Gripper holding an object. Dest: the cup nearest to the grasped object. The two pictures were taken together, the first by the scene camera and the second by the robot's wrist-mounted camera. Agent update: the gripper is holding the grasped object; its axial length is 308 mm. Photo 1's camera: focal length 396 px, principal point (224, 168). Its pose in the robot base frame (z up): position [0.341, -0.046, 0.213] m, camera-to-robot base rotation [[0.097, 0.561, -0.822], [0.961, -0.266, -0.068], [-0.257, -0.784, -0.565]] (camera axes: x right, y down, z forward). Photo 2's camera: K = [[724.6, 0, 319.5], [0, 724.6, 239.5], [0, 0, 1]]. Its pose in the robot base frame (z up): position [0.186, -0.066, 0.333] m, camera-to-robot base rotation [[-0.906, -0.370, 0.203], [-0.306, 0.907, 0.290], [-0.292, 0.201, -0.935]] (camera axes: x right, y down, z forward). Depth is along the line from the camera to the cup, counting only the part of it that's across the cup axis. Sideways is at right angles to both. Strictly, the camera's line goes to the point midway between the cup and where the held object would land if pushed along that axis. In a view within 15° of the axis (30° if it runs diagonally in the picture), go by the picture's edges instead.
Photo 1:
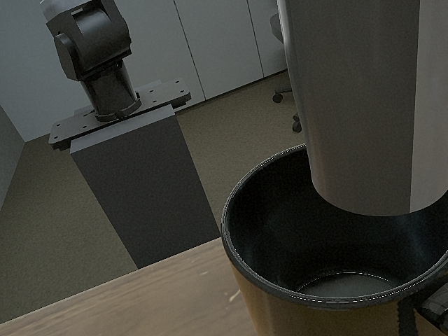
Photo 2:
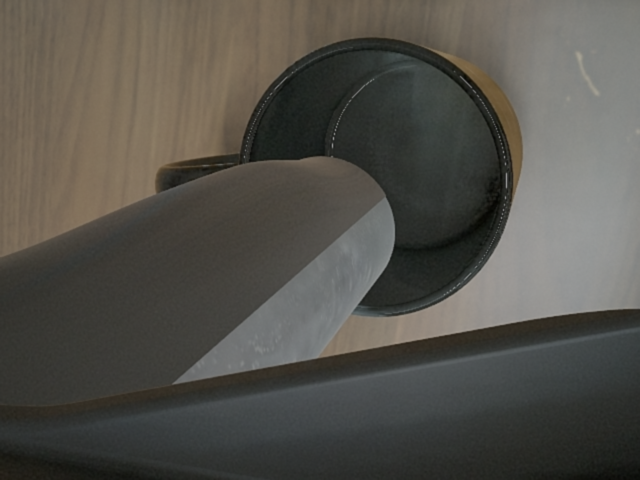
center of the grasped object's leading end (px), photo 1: (377, 174)
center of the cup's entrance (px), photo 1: (333, 202)
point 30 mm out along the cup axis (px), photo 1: (324, 138)
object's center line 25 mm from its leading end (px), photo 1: (376, 112)
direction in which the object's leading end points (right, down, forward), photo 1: [0.23, 0.80, 0.56]
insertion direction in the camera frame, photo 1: [0.26, 0.78, 0.56]
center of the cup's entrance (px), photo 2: (366, 183)
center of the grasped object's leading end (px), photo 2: (324, 228)
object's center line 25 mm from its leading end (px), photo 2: (299, 247)
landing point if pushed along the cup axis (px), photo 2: (335, 220)
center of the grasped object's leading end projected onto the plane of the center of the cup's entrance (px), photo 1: (378, 201)

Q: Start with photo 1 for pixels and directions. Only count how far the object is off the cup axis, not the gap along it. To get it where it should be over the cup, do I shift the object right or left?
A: left

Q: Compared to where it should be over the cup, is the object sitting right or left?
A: right

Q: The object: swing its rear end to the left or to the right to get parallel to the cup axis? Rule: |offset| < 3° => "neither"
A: neither

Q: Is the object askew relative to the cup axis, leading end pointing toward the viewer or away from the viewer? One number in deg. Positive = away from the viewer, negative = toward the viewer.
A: -1

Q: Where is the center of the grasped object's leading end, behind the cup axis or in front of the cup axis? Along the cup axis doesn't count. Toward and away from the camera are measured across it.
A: in front

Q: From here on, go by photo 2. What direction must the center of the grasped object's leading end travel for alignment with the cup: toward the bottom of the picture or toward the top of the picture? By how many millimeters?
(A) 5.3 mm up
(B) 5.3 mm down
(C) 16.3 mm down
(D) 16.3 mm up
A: A
